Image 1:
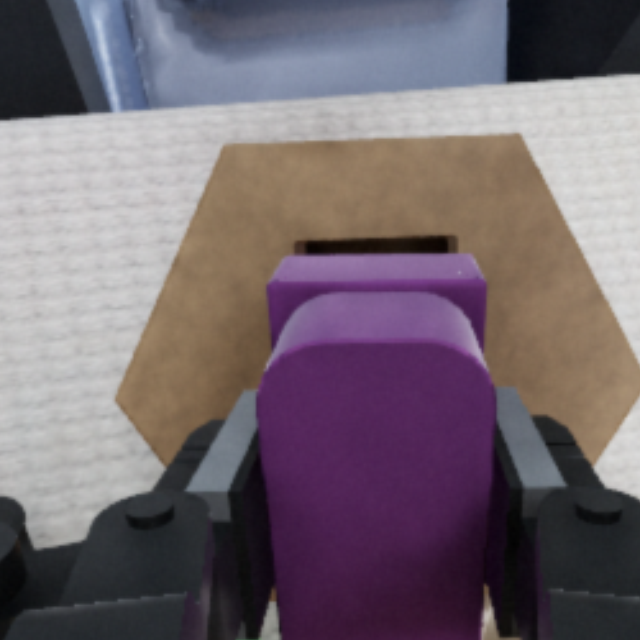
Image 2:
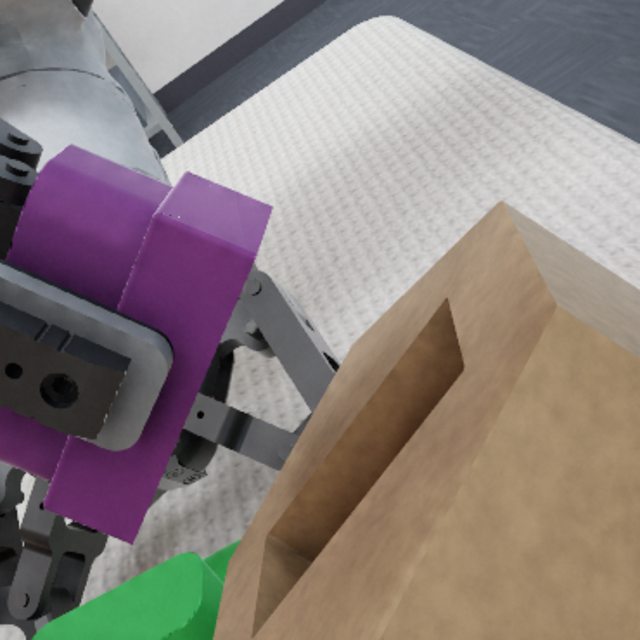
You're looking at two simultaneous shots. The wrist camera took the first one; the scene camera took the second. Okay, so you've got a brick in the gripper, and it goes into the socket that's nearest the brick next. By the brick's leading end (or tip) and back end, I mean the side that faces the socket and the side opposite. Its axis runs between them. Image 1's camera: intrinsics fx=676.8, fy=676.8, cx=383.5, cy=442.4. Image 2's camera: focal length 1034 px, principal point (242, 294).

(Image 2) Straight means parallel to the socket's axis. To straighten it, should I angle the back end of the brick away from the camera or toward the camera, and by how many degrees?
Toward the camera, 4.8 degrees

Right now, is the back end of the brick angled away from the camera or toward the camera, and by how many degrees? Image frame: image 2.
Away from the camera, 4.8 degrees

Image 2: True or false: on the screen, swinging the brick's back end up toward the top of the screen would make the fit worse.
False
